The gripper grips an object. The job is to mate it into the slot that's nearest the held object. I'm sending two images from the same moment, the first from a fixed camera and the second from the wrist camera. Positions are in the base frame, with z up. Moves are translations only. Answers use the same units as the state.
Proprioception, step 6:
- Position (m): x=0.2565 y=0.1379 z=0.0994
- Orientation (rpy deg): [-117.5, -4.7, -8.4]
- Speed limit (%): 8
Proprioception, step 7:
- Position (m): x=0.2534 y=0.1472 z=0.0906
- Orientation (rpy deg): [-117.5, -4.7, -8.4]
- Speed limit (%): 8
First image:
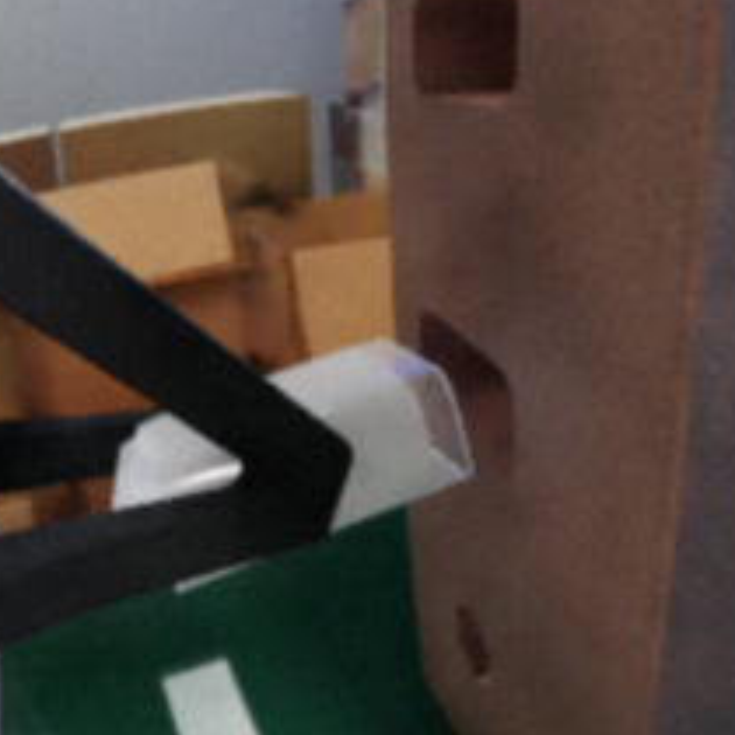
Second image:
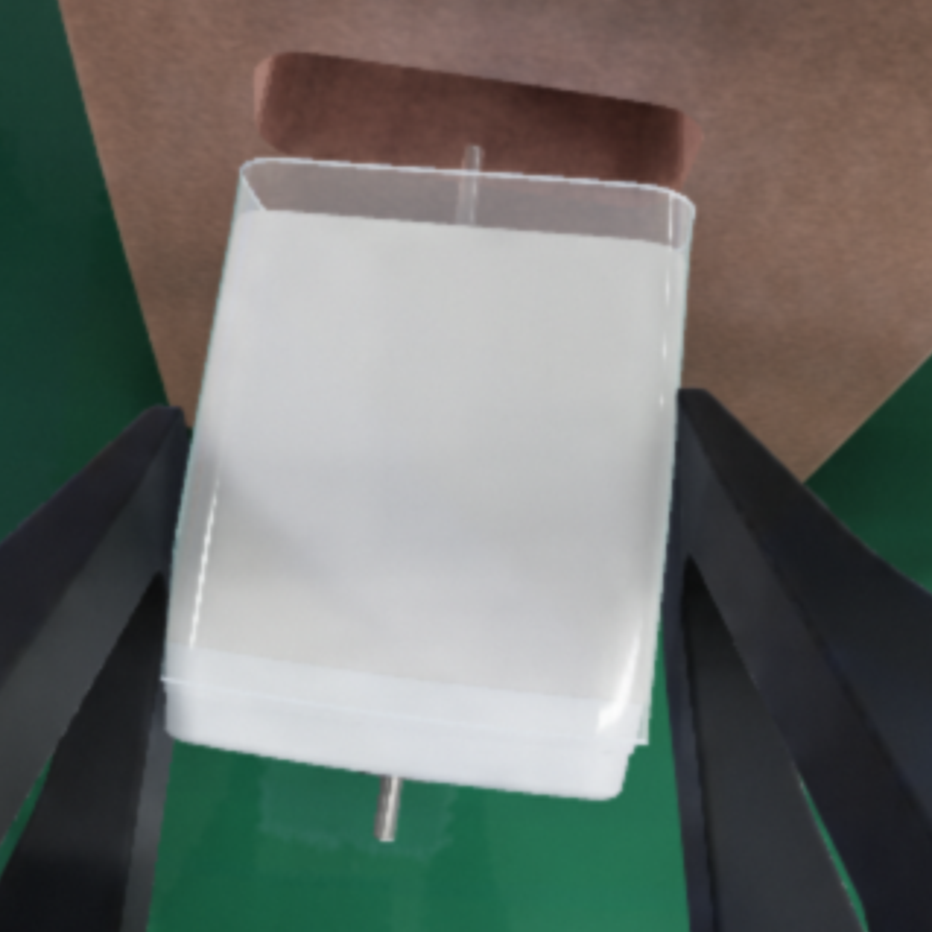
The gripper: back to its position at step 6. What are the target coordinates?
x=0.2565 y=0.1379 z=0.0994
